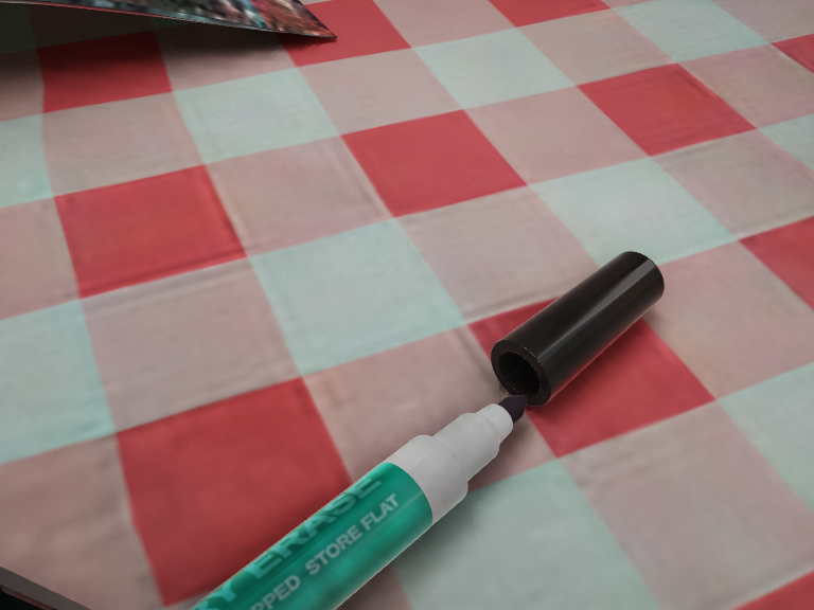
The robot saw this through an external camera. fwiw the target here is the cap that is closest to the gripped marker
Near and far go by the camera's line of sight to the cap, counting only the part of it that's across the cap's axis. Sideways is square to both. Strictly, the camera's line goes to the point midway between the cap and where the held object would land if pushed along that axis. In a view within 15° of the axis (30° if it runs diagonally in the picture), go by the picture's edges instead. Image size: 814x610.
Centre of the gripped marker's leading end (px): [525, 397]
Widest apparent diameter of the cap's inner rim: 53 px
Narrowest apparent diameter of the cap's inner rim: 29 px
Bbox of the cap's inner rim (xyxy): [499, 352, 539, 396]
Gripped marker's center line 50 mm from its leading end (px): [348, 541]
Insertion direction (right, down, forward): [0.71, -0.48, 0.51]
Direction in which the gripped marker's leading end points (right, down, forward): [0.70, -0.44, 0.56]
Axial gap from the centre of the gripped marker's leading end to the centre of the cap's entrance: 2.6 mm
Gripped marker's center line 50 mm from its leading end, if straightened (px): [345, 548]
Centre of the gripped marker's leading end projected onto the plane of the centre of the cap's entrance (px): [533, 390]
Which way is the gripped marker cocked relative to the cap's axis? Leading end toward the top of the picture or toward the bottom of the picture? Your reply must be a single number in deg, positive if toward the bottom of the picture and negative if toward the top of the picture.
+1
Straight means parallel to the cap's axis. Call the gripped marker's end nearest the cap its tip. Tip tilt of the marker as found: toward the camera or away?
As found, the tip is tilted 4° away from the camera.
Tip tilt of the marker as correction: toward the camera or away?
As correction, the tip should be tilted 4° toward the camera.
